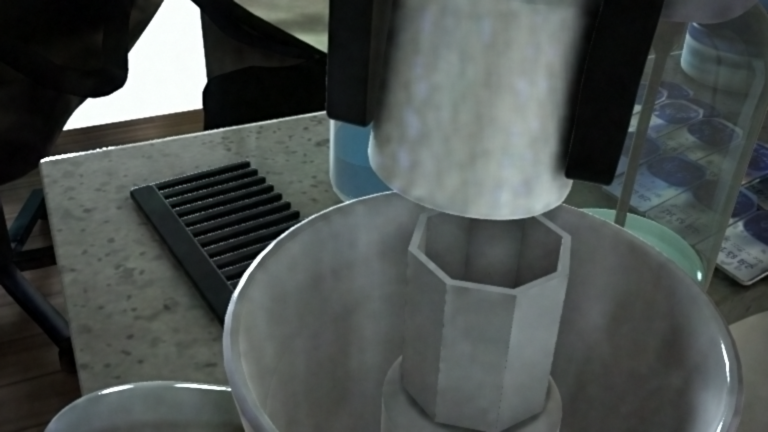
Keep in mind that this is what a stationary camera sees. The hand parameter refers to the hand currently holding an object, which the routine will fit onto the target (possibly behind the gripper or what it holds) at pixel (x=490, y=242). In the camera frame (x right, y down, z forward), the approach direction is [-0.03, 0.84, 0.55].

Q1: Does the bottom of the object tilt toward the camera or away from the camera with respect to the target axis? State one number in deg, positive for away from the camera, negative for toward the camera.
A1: -6
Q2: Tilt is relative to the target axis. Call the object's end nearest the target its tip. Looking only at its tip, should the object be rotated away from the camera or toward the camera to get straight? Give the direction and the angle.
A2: Away from the camera, 6°
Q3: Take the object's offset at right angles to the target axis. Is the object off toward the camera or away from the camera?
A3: away from the camera
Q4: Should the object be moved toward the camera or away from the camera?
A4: toward the camera
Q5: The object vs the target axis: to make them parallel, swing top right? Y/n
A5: No
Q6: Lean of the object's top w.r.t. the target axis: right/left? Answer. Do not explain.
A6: Right
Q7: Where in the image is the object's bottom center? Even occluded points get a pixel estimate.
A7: [467, 174]
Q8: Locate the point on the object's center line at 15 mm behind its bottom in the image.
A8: [483, 91]
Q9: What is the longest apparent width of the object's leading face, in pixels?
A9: 202 px
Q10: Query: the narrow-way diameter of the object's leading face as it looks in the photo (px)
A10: 82 px
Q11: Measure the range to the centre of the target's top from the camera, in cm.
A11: 13.9 cm
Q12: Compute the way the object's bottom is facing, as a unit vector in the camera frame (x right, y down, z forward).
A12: [-0.13, 0.87, 0.47]
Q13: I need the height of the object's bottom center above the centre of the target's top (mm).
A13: 10.7 mm
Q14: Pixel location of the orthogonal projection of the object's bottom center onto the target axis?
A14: [497, 189]
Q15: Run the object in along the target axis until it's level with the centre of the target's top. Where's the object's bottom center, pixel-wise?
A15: [462, 226]
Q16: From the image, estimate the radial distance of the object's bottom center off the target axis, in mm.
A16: 6.5 mm
